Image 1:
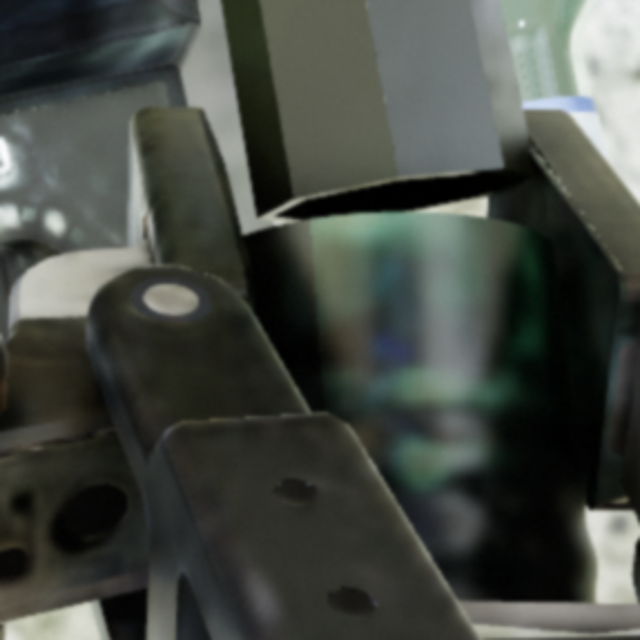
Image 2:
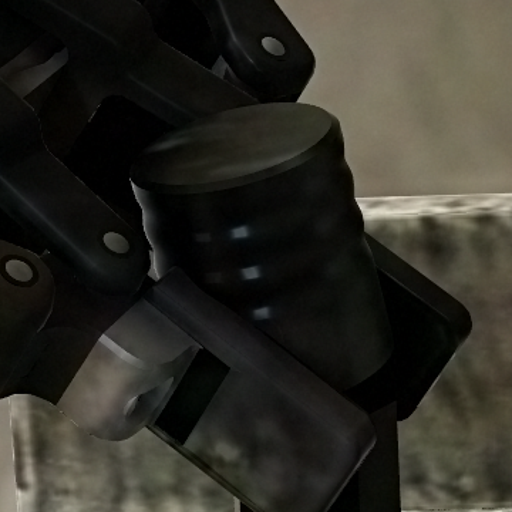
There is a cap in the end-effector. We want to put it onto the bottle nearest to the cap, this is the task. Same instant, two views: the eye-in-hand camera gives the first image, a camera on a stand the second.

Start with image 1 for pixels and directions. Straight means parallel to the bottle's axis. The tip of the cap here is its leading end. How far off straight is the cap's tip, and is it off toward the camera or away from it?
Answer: 10°, away from the camera

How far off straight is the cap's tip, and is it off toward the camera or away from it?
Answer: 10°, away from the camera

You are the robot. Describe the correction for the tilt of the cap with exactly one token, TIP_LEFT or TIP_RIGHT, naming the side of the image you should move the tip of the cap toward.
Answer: TIP_LEFT

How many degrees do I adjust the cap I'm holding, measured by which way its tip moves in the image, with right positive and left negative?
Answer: -5°

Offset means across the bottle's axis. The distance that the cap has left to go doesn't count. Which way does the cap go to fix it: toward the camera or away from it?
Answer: Away from the camera, 2.1 mm.

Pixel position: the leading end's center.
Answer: (376, 261)

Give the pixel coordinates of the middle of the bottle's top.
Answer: (394, 198)

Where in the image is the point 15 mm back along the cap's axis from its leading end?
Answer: (391, 430)

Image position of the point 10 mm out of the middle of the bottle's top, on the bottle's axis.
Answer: (414, 307)

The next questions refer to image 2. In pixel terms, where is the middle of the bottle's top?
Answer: (311, 396)

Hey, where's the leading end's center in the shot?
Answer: (291, 365)

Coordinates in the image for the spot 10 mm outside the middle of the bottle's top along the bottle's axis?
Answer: (307, 331)

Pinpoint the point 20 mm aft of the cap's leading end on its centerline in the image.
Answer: (258, 241)

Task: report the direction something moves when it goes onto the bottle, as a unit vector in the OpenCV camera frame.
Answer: [0.04, 0.94, 0.34]

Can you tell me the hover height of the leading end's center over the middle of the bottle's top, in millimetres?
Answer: 5.7 mm

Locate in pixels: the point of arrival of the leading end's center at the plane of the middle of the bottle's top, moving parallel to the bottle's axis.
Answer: (293, 401)

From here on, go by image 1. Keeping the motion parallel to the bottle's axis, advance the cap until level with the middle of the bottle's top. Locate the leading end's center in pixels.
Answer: (365, 199)
